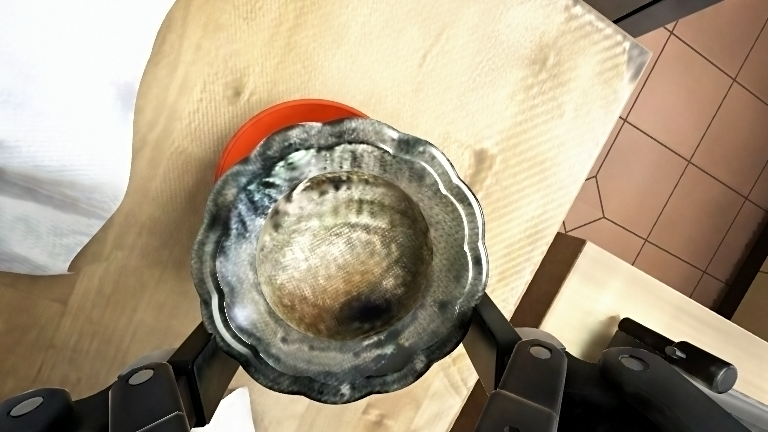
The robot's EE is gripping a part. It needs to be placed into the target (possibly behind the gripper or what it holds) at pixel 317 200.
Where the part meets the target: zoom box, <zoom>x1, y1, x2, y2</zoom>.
<zoom>30, 22, 440, 432</zoom>
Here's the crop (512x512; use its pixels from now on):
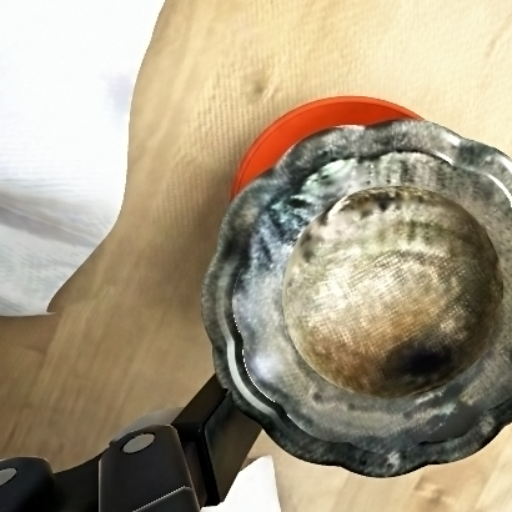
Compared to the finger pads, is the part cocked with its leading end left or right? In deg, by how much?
Left, 4°
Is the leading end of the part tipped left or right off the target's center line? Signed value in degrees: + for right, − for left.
+1
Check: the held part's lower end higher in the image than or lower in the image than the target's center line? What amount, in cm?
Lower, 1.84 cm
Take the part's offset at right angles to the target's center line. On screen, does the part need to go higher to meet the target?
Yes
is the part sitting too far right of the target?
yes
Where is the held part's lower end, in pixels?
[395, 280]
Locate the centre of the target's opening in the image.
[359, 222]
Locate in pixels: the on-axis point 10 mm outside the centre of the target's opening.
[357, 226]
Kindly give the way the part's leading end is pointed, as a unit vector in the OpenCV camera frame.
[-0.14, -0.14, 0.98]
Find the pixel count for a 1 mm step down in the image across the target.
3.3
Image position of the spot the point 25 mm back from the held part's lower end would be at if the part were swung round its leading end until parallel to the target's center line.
[399, 304]
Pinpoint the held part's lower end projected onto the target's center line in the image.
[359, 222]
